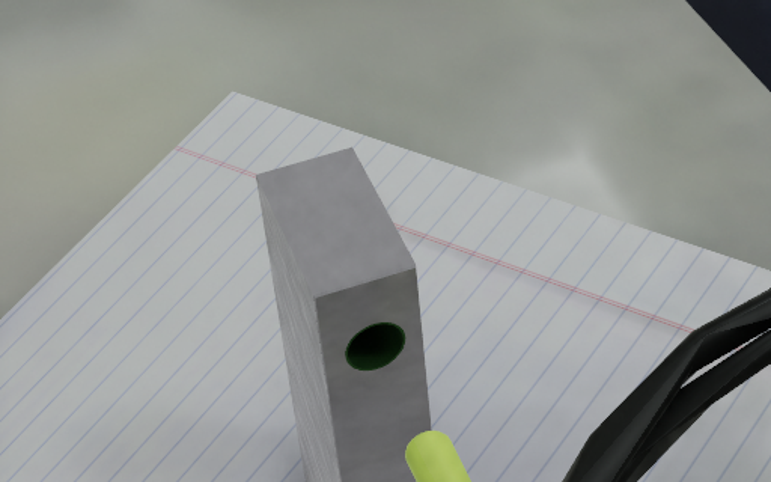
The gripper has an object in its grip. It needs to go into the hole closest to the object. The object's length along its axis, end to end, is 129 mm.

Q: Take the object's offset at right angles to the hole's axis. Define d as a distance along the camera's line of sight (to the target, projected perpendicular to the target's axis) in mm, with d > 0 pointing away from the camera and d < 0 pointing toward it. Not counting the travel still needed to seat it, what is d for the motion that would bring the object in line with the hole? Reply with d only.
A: -4.2

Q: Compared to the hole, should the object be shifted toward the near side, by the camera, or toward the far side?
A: Toward the near side, 4.2 mm.
